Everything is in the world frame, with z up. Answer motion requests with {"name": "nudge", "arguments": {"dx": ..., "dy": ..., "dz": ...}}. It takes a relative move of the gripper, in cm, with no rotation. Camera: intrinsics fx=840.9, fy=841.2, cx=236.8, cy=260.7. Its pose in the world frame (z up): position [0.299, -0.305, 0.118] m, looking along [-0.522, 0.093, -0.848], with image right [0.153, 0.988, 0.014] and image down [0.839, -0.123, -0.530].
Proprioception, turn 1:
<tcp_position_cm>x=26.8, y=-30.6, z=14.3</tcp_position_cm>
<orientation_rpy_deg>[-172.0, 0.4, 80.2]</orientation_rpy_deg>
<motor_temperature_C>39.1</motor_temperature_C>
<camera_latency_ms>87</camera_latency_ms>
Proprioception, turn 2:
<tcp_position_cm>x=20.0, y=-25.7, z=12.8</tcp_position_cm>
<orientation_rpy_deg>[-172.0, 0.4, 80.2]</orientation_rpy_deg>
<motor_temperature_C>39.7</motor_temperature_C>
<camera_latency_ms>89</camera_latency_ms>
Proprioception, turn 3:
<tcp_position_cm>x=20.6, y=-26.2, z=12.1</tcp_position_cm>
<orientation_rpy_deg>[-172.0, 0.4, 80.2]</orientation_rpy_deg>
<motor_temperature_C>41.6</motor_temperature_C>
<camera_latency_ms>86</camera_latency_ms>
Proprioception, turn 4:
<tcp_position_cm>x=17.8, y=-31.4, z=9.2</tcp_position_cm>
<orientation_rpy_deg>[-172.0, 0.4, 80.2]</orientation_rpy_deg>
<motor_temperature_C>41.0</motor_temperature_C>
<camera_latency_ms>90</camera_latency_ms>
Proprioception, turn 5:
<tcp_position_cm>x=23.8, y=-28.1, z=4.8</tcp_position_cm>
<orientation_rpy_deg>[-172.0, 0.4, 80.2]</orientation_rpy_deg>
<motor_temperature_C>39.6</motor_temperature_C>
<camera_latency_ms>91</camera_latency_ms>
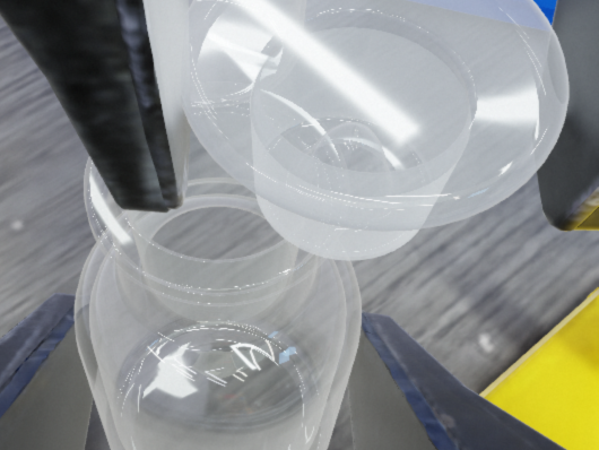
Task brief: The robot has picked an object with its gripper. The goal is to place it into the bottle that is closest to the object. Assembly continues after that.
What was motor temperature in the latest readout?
39.6 C
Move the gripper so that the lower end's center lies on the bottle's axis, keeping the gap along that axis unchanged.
{"name": "nudge", "arguments": {"dx": -0.5, "dy": -1.5, "dz": 0.0}}
